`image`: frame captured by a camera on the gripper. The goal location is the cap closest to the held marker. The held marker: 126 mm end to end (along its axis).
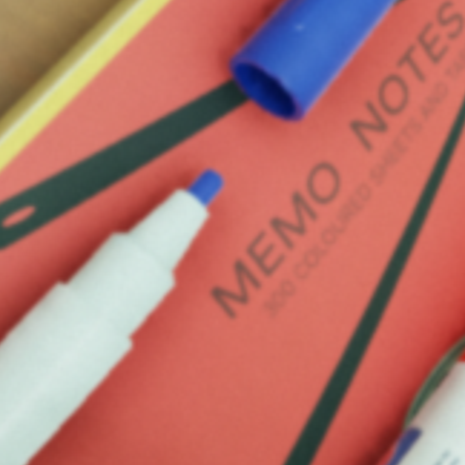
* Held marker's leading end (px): (216, 174)
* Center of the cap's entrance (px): (265, 90)
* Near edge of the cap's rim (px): (274, 78)
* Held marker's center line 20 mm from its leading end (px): (134, 269)
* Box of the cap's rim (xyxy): [235, 62, 295, 116]
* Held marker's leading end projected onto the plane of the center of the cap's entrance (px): (277, 105)
